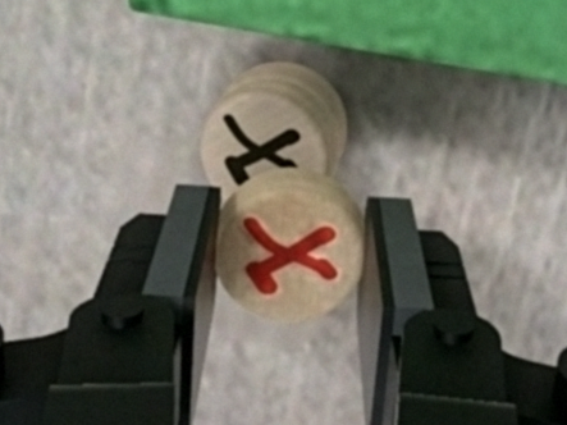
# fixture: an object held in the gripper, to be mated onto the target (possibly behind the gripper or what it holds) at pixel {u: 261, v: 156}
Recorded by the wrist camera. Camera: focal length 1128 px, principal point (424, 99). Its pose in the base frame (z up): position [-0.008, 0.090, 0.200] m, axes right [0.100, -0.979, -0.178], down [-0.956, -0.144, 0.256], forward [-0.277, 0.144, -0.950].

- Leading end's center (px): (291, 230)
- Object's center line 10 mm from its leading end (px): (289, 259)
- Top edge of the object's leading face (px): (289, 164)
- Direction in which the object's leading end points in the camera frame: [-0.09, -0.33, 0.94]
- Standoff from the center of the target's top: 13.8 mm
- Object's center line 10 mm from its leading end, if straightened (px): (272, 254)
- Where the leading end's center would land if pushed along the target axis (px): (314, 202)
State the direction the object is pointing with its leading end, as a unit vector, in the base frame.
[0.05, 0.27, -0.96]
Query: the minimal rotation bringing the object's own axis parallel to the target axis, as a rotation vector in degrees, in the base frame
[-16, 3, 0]
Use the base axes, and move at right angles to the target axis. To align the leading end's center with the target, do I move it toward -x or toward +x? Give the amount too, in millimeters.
+x, 6.9 mm
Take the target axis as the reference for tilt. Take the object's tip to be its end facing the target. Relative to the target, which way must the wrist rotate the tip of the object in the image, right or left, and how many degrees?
Right, 15 degrees
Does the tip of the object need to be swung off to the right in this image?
Yes.
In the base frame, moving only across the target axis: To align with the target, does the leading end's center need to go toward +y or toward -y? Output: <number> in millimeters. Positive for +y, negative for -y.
10.1
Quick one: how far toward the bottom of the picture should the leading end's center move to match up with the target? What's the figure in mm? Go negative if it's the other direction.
-7.9
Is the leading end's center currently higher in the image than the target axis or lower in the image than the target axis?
Lower
